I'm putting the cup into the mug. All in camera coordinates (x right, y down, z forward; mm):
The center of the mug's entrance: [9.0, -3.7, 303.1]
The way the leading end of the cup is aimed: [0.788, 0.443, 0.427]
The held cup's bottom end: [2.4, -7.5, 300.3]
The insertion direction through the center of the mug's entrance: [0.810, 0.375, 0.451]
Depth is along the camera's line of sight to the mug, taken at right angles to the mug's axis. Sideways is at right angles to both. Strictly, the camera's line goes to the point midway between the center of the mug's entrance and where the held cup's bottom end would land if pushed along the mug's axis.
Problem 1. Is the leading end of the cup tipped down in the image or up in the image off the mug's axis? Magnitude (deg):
4° down

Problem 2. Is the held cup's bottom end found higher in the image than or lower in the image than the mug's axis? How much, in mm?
0.7 mm higher

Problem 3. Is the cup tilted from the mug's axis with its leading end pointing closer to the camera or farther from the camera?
closer

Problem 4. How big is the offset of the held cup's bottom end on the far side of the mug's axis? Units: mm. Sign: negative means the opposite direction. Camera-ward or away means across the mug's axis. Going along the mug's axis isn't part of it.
0.8
